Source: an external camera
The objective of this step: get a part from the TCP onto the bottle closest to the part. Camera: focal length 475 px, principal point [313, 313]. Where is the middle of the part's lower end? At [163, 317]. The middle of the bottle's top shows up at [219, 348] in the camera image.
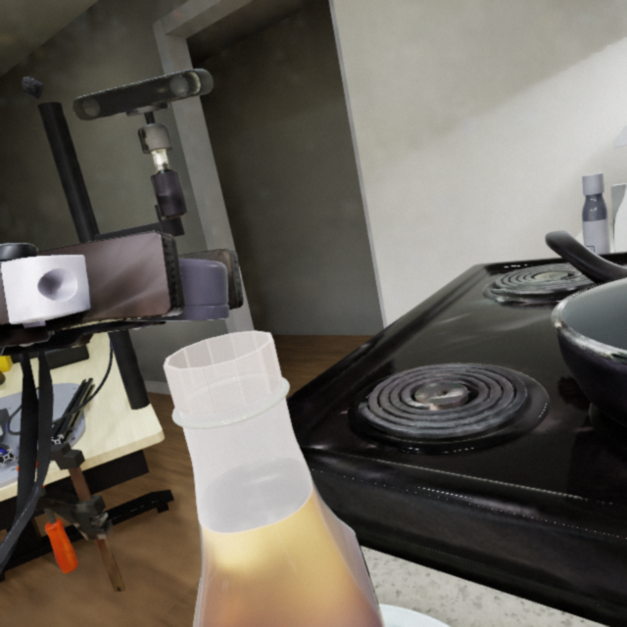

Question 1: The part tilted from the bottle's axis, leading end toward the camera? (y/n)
Yes

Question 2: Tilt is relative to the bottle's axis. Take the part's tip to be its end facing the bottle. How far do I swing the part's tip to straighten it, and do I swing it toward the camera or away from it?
6°, away from the camera

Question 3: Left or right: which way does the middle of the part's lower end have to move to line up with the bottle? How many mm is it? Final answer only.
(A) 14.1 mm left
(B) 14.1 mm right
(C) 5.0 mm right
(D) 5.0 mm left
B
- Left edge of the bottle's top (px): [163, 364]
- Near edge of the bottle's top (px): [225, 363]
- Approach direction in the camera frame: [0.19, 0.95, 0.23]
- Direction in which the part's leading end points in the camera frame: [-0.02, 1.00, 0.05]
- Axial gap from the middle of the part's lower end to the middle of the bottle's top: 13.6 mm
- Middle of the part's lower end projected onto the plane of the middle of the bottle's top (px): [174, 357]
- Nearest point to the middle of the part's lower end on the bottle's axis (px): [208, 308]
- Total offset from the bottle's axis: 14.7 mm
